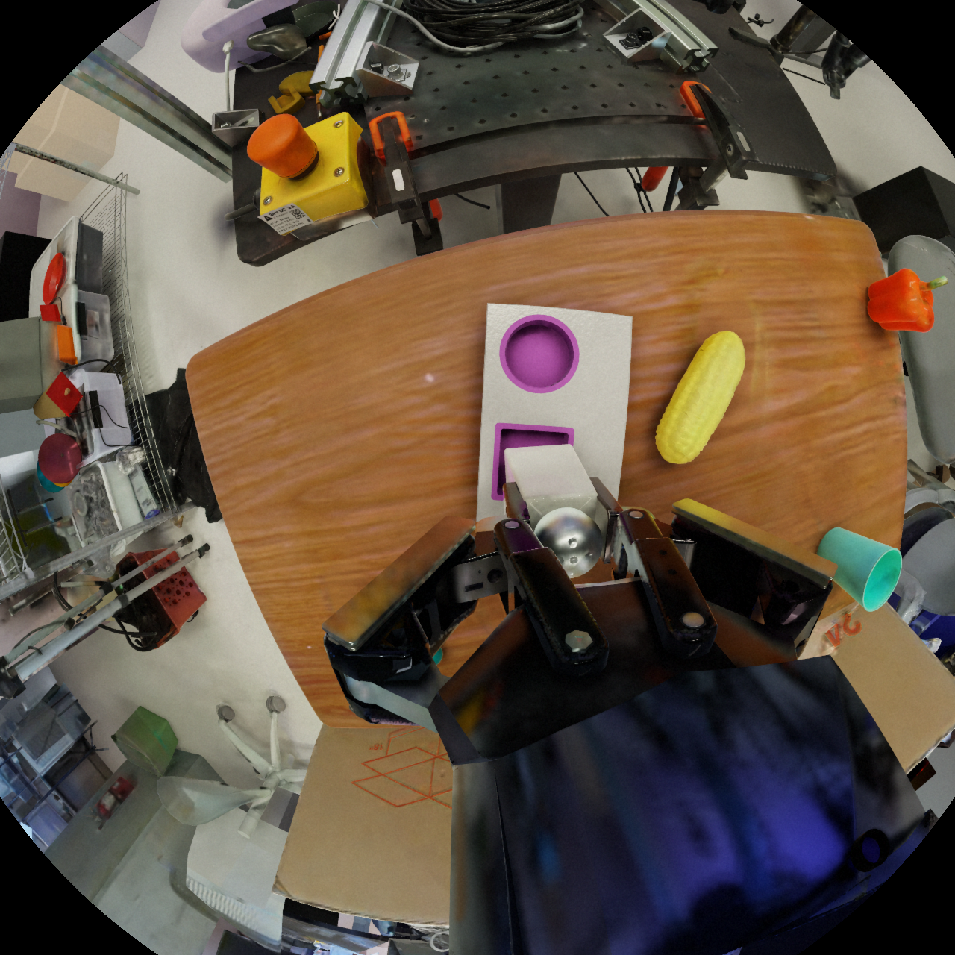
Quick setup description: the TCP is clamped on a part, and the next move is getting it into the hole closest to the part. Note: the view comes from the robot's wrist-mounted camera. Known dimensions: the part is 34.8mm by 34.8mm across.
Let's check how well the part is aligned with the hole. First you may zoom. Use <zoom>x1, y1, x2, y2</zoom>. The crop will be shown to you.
<zoom>470, 430, 660, 620</zoom>
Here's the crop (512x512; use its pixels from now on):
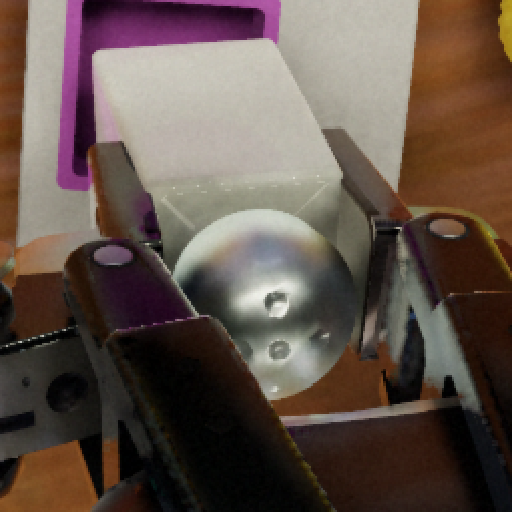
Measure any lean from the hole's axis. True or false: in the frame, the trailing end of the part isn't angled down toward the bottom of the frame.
False
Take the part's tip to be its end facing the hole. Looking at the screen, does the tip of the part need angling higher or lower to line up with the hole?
Lower
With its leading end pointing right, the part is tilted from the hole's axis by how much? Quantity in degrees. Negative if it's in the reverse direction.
-4.7
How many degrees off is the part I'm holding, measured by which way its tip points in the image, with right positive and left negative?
-4.7°
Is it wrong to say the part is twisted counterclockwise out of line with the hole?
No
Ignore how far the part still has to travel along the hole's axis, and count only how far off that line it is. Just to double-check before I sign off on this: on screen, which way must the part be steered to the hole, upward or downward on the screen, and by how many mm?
Upward, 5.7 mm
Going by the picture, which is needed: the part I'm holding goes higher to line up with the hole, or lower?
higher
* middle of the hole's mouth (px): (168, 93)
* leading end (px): (185, 129)
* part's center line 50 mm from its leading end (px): (237, 248)
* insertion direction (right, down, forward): [0.07, -0.21, 0.97]
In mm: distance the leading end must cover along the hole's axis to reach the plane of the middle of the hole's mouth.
Can't tell exactly when looking along the axis: roughly 0 to 17 mm. A look from the side would settle it.
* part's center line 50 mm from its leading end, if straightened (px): (213, 201)
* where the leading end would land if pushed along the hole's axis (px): (182, 121)
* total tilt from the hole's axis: 9.8 deg
